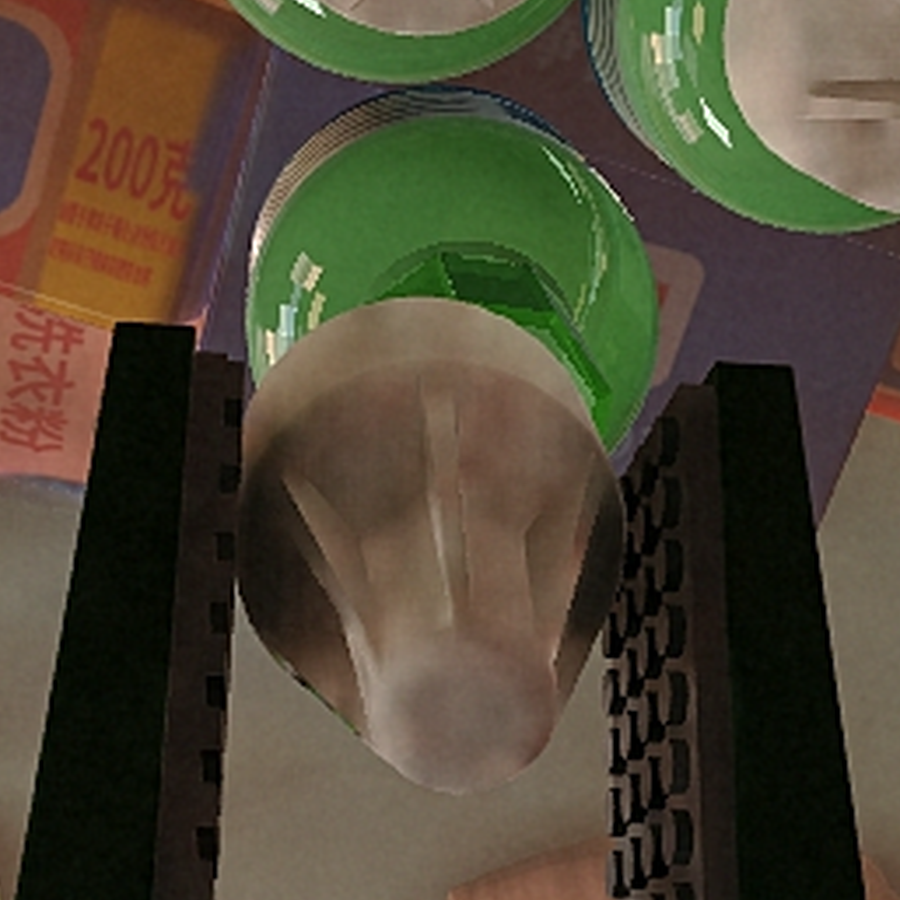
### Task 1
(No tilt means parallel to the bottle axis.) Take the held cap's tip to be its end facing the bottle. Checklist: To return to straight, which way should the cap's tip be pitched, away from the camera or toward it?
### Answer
The tip should be pitched 2° toward the camera.

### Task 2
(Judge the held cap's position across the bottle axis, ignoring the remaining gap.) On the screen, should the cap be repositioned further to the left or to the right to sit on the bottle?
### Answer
It should be repositioned further to the right.

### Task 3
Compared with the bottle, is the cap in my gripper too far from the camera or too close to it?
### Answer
It's too close to the camera.

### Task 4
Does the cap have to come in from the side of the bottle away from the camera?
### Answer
No

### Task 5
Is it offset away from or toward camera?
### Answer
Toward
